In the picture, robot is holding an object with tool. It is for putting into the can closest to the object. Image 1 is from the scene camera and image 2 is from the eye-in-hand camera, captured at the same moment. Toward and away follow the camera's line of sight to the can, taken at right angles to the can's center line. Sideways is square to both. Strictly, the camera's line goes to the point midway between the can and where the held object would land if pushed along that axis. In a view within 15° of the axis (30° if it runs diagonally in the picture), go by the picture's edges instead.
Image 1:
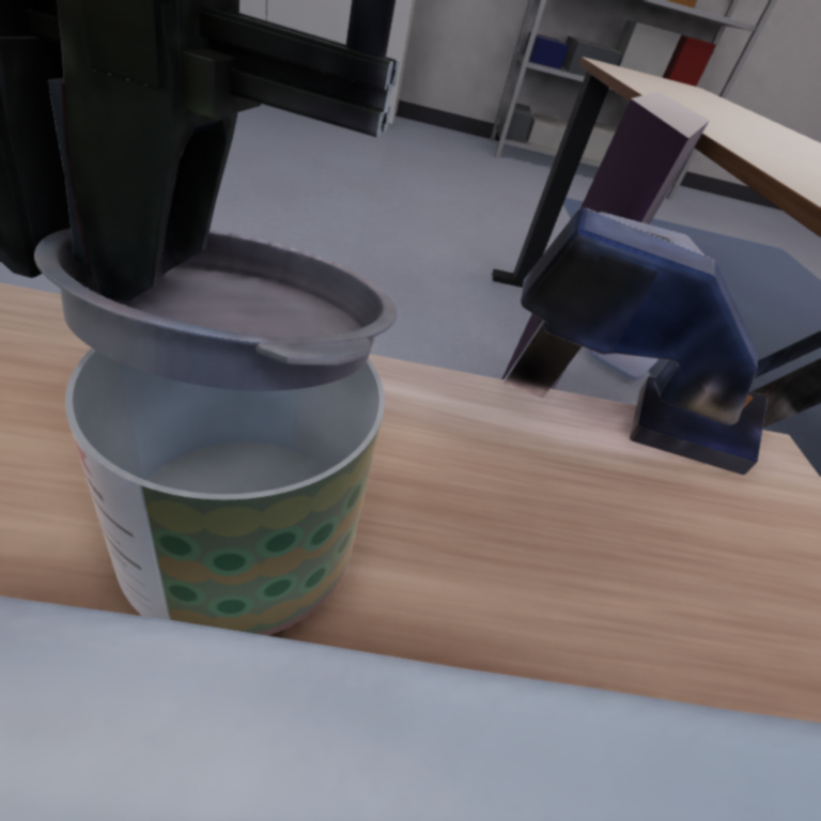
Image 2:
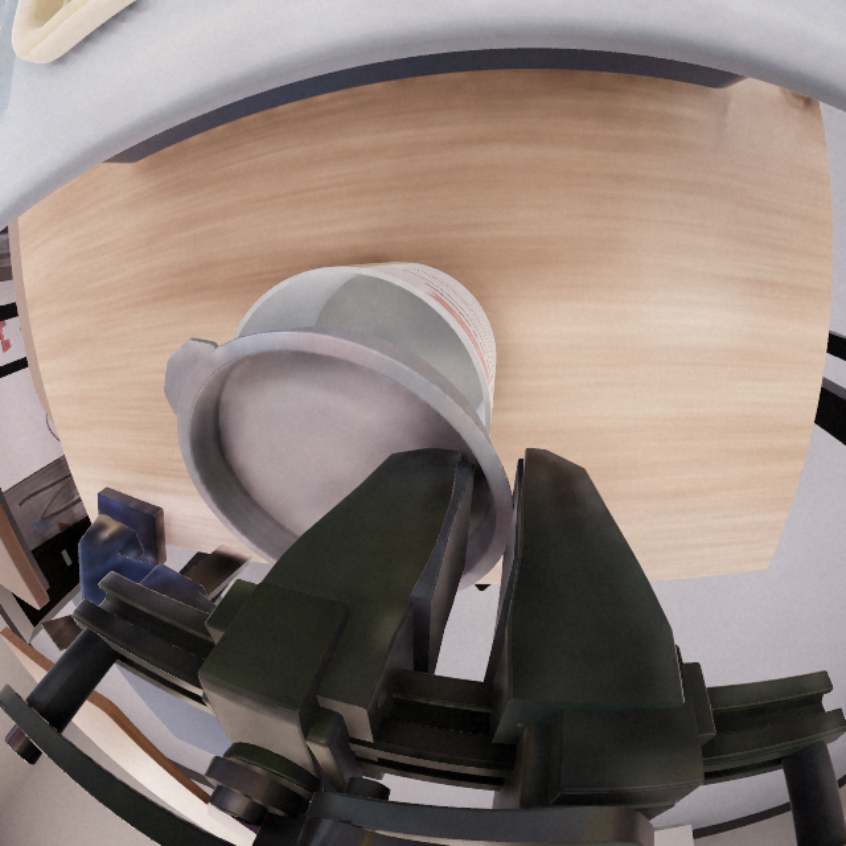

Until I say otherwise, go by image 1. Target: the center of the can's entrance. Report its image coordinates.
(239, 382)
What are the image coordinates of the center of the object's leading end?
(231, 321)
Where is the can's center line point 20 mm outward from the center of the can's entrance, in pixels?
(238, 300)
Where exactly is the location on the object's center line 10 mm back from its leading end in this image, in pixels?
(236, 275)
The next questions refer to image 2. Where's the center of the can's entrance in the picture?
(343, 415)
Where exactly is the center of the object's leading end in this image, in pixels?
(346, 465)
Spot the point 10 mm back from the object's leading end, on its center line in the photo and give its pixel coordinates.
(328, 500)
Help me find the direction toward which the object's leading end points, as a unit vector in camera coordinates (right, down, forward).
[0.21, -0.57, 0.80]
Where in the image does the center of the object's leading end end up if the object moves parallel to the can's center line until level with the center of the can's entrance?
(362, 444)
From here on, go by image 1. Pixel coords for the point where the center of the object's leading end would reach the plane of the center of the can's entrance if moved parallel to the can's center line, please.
(232, 360)
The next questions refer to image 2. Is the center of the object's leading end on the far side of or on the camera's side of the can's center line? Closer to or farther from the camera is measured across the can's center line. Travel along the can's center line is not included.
Far side
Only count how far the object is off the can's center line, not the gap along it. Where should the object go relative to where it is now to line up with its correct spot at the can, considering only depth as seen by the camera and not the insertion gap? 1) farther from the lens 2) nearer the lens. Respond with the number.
2
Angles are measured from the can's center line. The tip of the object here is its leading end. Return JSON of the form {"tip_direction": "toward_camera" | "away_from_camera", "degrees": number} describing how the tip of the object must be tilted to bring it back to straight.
{"tip_direction": "away_from_camera", "degrees": 11}
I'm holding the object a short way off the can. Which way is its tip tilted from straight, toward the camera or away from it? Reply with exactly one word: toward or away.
toward
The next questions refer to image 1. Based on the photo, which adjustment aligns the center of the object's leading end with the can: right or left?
Right
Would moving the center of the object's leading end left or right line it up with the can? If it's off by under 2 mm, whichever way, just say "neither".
neither
